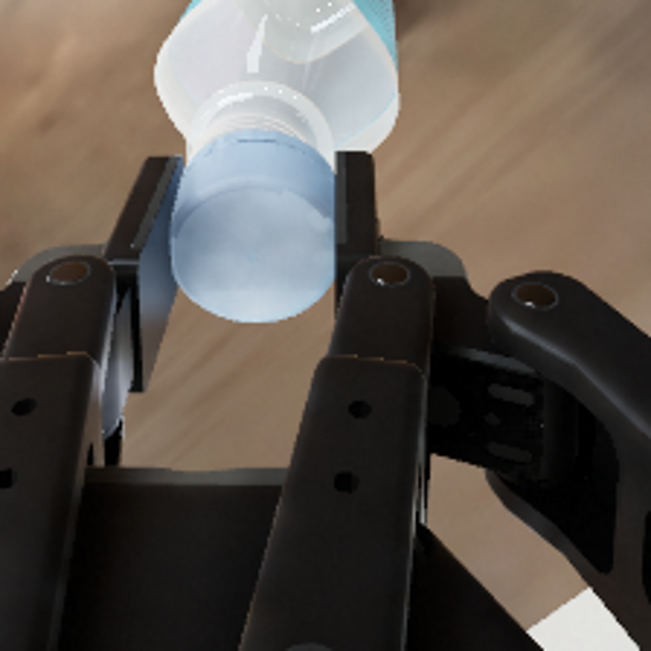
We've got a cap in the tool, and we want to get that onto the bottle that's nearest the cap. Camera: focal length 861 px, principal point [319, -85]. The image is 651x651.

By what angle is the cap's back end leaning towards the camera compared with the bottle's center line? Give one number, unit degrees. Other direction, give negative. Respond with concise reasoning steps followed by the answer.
If it were straight, the cap would be seen about 32° from end-on
It's seen about 36° from end-on
Its back end leans 36 - 32 = 4° away from the camera, so its leading end points towards the camera
Answer: -4

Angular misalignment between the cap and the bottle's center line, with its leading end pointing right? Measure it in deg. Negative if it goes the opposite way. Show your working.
Leading end at [259, 199]
10 mm back along its center line: [255, 233]
If it were straight, that would be at [252, 229]
The difference has a component of 4.4 px right
At about 5.63 px/mm, that's 4.4 / 5.63 = 0.8 mm
Its back end leans asin(0.8 / 10) = 5° that way, so its leading end points left
Answer: -5

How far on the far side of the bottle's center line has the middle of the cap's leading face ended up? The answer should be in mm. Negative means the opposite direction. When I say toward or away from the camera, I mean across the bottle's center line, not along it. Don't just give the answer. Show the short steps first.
Leading end at [259, 199], bottle at [248, 191]
Gap along the axis ≈ 7.5 mm
Pushed straight on, it lands at [264, 178]
Its miss has a component of 16.2 px towards the camera
Scale that way ≈ 4.55 px/mm
Offset = 16.2 / 4.55 = 3.6 mm
Answer: -3.6

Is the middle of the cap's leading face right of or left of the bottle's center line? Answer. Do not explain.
right
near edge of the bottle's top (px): [264, 131]
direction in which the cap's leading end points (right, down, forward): [0.00, -0.31, 0.95]
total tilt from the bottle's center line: 6°
